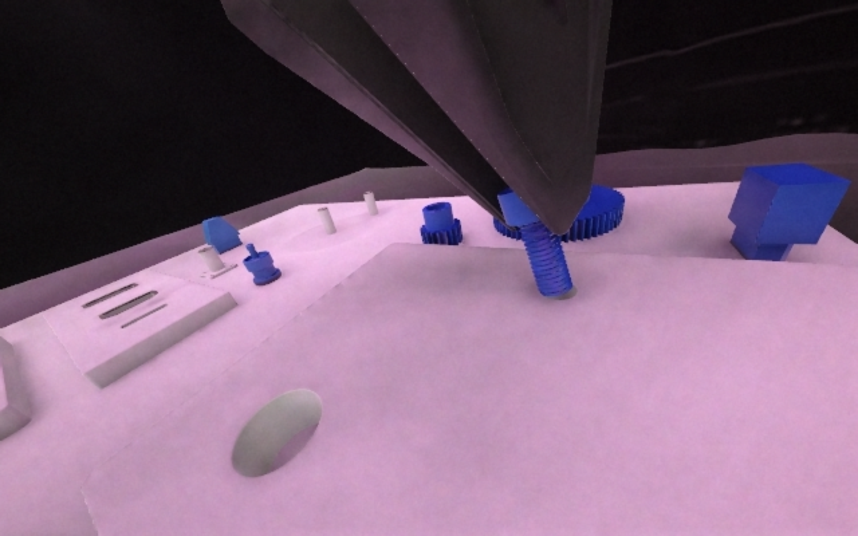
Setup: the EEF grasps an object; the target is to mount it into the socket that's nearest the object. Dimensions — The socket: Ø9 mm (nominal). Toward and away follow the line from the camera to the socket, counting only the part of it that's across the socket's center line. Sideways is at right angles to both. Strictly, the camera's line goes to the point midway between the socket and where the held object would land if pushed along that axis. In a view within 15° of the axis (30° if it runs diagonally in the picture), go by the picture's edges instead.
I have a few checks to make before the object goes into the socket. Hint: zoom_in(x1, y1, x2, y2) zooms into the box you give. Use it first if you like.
zoom_in(460, 170, 630, 340)
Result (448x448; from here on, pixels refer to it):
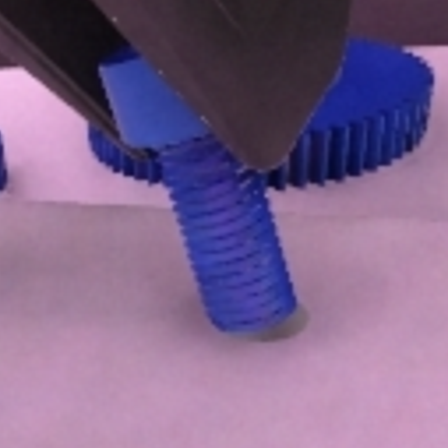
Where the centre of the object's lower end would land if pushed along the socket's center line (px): (250,333)
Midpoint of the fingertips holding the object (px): (229,112)
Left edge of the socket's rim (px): (210,309)

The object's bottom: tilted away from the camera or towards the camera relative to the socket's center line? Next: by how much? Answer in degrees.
5° towards

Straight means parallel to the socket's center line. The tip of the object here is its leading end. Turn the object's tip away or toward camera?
away

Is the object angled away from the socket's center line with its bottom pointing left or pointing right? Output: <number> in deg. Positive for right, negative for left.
15

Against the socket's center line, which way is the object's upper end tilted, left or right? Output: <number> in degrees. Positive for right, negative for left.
-15
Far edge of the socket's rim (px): (258,288)

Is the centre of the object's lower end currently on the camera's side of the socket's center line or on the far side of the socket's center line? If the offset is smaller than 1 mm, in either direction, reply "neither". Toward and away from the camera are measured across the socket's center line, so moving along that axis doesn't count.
Camera's side

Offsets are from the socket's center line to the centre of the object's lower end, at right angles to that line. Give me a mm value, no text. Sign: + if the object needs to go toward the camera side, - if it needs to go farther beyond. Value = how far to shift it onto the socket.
-4
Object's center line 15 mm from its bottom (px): (208,171)
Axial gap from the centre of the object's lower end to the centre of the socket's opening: 3 mm
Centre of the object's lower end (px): (251,310)
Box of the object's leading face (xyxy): [208, 289, 297, 333]
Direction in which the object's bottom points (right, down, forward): [0.40, 0.88, 0.28]
